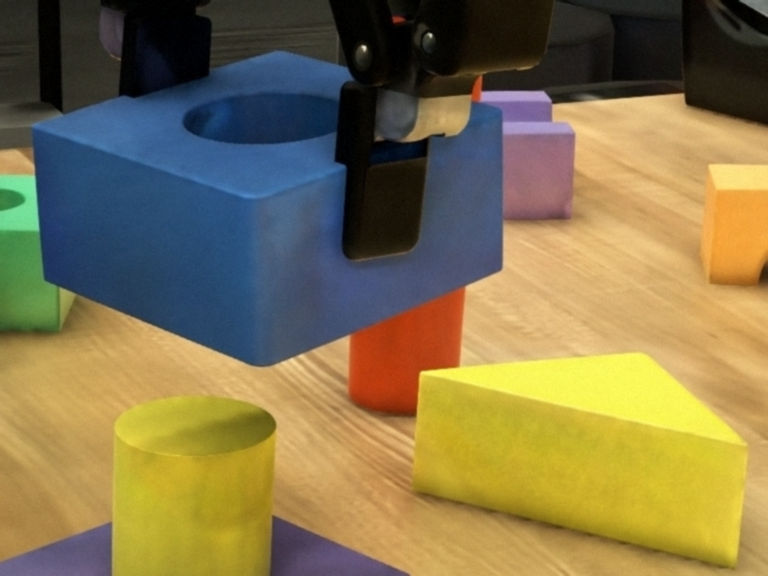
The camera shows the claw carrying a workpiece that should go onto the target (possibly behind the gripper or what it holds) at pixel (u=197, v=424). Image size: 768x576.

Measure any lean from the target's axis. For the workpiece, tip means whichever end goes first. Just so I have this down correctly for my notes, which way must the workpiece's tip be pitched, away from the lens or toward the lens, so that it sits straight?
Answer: Toward
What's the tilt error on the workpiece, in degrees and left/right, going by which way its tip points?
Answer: 3° right
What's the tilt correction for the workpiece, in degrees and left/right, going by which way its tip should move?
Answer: 3° left
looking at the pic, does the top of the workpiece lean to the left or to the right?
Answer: left
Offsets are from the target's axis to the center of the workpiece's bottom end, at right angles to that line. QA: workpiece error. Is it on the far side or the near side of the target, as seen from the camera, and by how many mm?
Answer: Near side, 2.4 mm
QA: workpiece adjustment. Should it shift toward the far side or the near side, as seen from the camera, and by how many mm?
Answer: Far side, 2.4 mm
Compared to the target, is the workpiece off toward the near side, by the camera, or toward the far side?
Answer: Toward the near side, 2.4 mm.
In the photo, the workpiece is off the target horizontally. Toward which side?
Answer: The right side
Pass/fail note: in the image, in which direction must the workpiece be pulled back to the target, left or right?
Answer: Left
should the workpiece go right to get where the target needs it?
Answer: no
